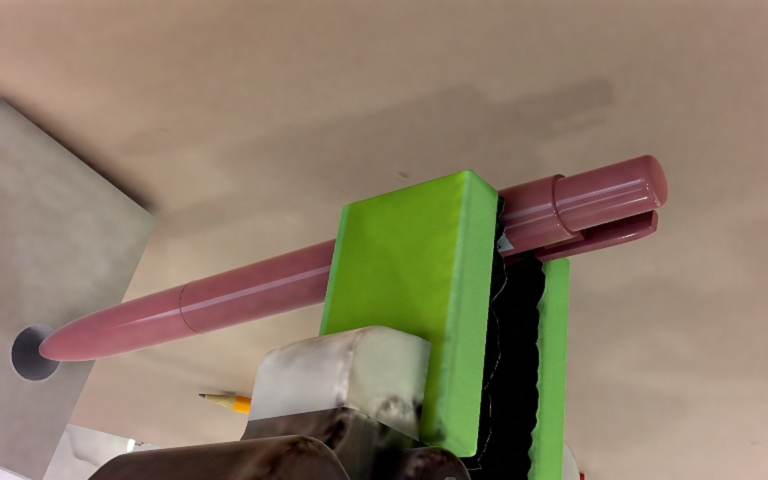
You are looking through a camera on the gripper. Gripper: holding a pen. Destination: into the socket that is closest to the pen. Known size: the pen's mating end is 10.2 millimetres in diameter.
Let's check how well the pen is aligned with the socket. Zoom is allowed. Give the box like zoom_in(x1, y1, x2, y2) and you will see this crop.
zoom_in(0, 230, 220, 450)
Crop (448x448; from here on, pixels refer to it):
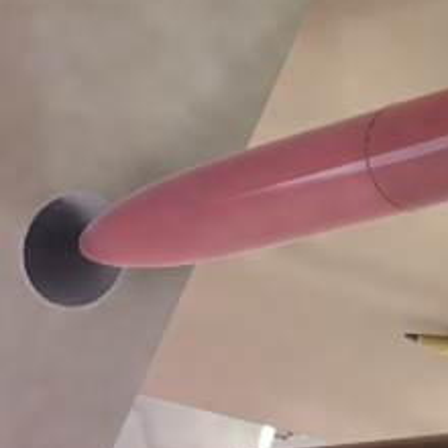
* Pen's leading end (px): [91, 244]
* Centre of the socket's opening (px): [75, 250]
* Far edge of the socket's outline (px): [125, 249]
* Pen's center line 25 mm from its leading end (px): [222, 208]
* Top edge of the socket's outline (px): [77, 194]
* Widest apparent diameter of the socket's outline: 113 px
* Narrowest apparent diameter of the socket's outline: 101 px
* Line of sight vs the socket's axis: 32°
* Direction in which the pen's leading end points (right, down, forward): [-0.78, 0.23, 0.59]
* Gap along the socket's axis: 6 mm
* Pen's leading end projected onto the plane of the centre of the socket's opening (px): [62, 245]
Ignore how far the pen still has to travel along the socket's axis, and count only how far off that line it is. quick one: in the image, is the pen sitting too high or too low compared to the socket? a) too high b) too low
a
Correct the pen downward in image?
Yes
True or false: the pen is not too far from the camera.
True
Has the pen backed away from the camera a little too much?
No
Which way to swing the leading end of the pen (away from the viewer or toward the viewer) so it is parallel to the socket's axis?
Toward
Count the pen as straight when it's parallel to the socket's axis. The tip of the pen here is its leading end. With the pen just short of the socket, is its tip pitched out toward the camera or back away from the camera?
Back away from the camera
